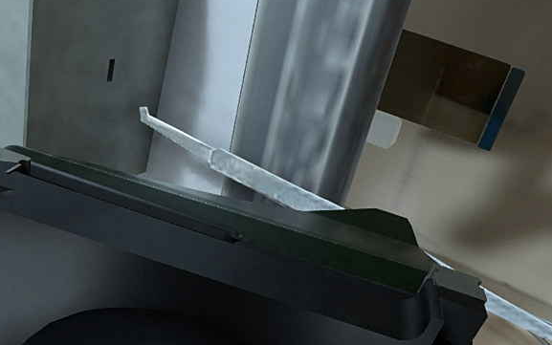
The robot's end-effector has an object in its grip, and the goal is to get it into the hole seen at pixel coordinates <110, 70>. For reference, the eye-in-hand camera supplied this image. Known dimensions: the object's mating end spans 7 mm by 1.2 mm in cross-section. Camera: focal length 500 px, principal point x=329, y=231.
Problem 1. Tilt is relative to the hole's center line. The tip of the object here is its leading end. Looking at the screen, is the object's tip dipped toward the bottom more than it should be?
Yes
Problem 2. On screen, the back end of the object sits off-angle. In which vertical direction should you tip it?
Down
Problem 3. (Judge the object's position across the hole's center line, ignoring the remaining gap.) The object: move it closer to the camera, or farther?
Closer
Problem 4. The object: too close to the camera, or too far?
Too far
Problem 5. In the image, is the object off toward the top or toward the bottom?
Bottom
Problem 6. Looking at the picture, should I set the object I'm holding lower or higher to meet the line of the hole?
higher
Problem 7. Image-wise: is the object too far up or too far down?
Too far down
